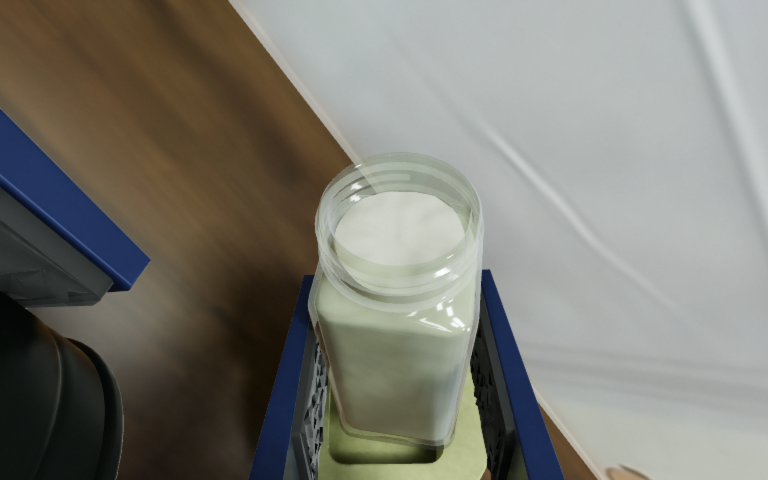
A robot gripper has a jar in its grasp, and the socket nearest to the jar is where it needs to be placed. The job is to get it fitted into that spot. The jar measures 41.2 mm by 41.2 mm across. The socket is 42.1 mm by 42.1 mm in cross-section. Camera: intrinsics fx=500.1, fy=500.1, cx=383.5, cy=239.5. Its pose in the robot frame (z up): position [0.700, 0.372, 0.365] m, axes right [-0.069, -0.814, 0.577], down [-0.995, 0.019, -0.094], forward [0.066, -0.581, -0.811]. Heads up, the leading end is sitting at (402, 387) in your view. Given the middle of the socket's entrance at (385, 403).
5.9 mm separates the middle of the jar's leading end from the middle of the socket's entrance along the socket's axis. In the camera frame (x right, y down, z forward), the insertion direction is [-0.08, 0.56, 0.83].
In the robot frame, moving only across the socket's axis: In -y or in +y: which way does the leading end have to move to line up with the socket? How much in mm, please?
+y, 6.5 mm
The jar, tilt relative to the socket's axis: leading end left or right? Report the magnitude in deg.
right, 7.6 degrees
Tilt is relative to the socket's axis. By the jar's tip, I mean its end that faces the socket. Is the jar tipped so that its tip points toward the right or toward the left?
Its tip points toward the right.
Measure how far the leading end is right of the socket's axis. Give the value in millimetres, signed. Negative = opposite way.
4.2
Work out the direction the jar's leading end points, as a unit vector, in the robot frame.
[-0.58, -0.47, -0.67]
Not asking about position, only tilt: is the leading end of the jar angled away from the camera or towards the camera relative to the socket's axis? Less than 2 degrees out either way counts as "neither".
towards
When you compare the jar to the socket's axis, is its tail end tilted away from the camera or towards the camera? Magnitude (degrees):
away, 2.8 degrees
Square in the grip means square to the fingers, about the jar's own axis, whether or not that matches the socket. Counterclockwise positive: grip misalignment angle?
-10.1°
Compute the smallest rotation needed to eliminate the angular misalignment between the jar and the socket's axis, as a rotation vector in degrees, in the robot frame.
[5, -6, 0]
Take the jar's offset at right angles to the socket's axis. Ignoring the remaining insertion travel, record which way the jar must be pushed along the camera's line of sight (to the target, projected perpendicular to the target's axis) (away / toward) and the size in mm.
Toward, 6.0 mm
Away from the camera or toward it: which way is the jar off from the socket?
away
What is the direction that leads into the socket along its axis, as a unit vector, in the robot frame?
[-0.49, -0.41, -0.77]
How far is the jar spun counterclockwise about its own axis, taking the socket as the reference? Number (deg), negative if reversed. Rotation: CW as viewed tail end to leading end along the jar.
-10.8
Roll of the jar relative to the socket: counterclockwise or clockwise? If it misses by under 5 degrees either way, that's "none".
clockwise
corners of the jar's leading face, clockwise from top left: (358, 331), (461, 344), (453, 453), (336, 434)
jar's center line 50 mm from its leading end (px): (401, 319)
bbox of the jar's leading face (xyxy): [336, 331, 461, 453]
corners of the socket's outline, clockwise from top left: (331, 350), (436, 350), (445, 463), (326, 464)
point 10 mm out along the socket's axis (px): (387, 395)
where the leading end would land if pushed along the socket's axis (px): (400, 392)
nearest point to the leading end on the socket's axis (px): (386, 399)
